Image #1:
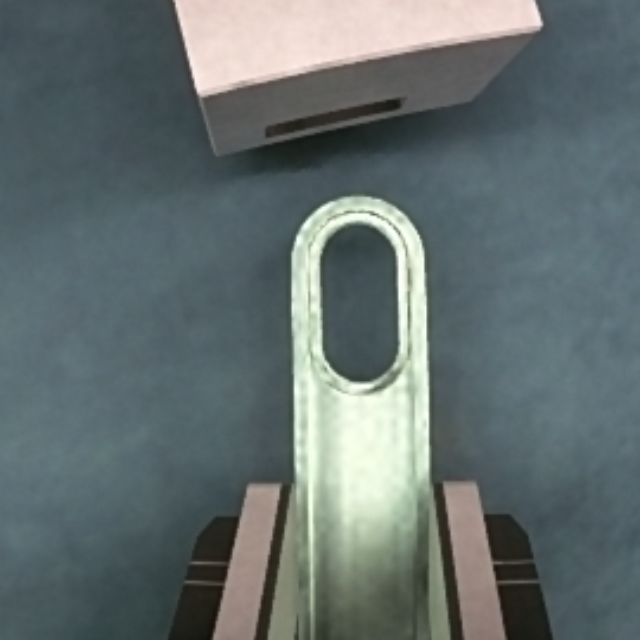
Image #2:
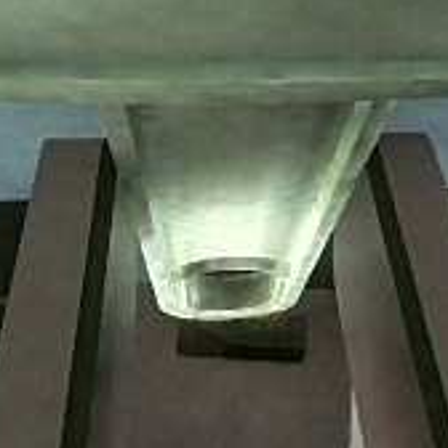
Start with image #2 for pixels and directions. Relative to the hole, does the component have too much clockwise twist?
No.
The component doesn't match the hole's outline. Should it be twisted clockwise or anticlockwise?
clockwise
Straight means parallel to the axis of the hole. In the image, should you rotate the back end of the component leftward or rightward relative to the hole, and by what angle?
Leftward, 12°
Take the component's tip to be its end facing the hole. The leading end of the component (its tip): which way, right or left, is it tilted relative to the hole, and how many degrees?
Left, 12°
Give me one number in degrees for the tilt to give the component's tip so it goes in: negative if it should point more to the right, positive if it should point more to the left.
-12°
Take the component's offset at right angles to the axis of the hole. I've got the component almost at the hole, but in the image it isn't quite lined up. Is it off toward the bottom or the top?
top
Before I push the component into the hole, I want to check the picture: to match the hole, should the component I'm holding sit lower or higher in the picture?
lower
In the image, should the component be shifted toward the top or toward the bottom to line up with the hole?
Toward the bottom
